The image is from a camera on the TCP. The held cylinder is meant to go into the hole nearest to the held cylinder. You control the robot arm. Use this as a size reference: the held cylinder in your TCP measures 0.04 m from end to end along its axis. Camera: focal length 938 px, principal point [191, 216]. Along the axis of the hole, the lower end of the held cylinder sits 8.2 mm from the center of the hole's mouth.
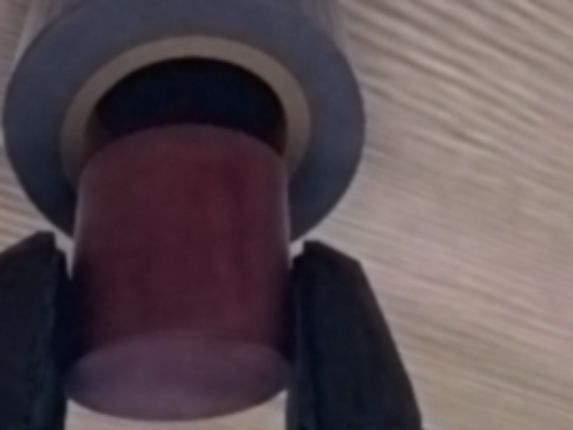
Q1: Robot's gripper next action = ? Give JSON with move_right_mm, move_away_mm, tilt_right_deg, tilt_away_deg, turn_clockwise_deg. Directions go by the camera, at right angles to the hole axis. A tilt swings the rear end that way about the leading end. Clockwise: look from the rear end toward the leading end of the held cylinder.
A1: {"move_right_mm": 0.2, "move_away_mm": -3.6, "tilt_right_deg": 0, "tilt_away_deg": -17, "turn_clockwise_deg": 0}

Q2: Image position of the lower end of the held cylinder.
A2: [181, 185]

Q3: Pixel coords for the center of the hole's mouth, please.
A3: [183, 144]

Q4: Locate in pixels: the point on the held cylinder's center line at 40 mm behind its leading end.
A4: [176, 382]

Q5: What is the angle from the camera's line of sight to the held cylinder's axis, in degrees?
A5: 56°

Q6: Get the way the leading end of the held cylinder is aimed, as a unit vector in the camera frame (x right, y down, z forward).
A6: [0.02, -0.85, 0.53]

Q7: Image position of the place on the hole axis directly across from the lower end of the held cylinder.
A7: [182, 170]

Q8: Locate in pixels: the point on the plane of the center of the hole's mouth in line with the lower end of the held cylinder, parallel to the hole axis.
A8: [182, 159]

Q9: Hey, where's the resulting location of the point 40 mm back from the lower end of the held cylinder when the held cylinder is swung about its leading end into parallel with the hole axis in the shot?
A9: [177, 343]
